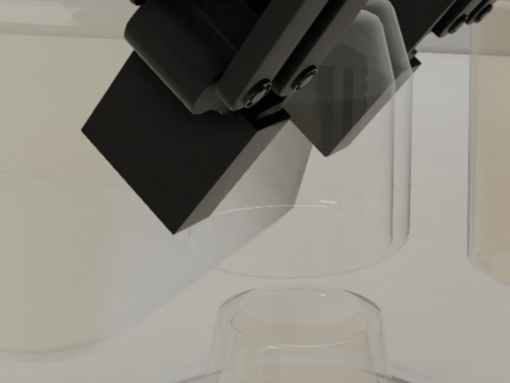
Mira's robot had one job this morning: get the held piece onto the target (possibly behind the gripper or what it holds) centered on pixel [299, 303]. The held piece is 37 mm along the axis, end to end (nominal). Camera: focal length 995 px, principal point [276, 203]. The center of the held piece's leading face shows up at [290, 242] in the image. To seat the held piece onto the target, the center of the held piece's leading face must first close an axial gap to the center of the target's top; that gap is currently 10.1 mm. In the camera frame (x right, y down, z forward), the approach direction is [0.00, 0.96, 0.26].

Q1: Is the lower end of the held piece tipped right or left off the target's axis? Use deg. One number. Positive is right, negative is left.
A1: 1.3
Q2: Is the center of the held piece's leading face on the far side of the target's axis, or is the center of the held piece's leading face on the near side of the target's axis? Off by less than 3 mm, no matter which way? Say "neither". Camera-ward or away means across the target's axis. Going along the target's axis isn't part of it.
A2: neither
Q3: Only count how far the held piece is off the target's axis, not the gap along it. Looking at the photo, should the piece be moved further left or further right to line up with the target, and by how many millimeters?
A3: Further right, 1.4 mm
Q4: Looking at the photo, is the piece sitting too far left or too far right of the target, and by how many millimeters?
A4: Too far left, 1.4 mm
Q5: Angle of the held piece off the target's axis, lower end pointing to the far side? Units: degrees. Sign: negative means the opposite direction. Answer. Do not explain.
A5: 0.7
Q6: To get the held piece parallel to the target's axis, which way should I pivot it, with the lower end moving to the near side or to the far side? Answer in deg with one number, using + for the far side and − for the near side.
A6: -0.7
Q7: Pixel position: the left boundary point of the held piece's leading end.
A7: [175, 243]
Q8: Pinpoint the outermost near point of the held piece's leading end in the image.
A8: [289, 282]
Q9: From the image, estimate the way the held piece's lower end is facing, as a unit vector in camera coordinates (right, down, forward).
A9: [0.02, 0.96, 0.27]
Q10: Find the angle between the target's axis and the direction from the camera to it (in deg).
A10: 69.0°
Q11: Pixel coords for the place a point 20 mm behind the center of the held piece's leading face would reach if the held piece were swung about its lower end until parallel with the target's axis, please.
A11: [291, 105]
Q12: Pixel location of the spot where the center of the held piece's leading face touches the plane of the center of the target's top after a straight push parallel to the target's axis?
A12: [290, 307]
